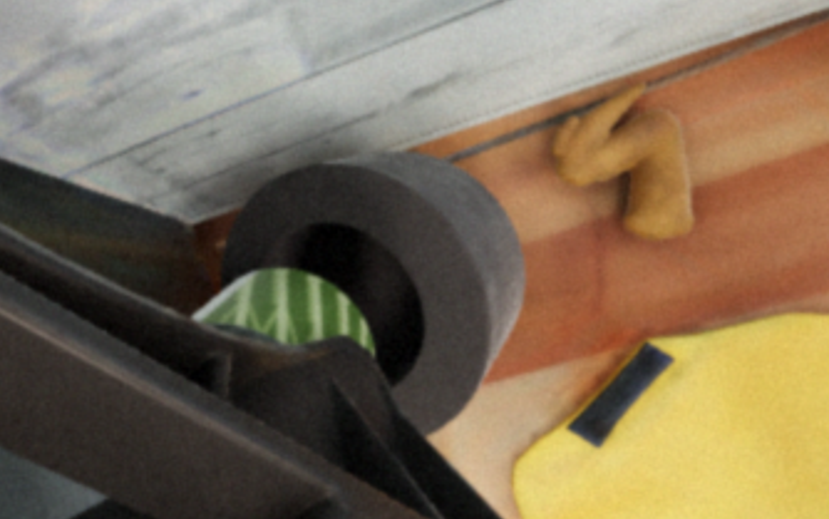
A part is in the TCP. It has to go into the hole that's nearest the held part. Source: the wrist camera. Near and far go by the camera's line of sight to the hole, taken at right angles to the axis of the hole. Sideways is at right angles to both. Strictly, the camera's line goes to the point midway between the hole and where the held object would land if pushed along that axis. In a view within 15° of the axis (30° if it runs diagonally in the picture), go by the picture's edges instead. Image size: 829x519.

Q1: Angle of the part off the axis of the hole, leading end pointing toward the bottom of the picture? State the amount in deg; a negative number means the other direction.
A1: -11

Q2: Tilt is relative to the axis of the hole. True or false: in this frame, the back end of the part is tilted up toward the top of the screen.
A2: False

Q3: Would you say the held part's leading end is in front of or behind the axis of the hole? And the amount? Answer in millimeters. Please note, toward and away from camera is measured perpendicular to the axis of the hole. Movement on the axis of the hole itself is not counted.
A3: 16.9 mm behind

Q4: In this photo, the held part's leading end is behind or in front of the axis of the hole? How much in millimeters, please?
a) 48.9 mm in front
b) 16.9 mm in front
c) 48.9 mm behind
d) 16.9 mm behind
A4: d

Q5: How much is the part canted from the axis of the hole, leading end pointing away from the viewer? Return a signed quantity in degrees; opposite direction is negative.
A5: 13

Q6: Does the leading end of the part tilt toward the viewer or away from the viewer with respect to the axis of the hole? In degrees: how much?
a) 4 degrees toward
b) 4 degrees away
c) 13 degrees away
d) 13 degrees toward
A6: c

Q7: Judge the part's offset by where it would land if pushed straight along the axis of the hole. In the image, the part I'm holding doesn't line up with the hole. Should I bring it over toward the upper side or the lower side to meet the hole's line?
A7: upper

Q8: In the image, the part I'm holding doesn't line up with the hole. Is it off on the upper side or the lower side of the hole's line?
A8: lower

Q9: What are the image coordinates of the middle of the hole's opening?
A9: (331, 313)

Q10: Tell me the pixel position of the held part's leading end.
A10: (286, 350)

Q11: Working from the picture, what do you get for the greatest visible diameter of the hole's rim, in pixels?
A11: 187

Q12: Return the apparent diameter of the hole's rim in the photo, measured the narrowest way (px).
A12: 153

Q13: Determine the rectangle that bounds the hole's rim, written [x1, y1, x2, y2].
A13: [257, 222, 424, 398]

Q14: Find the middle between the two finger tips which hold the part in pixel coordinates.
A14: (278, 405)

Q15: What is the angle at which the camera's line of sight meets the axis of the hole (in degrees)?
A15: 35

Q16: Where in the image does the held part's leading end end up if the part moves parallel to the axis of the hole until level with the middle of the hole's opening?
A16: (305, 336)
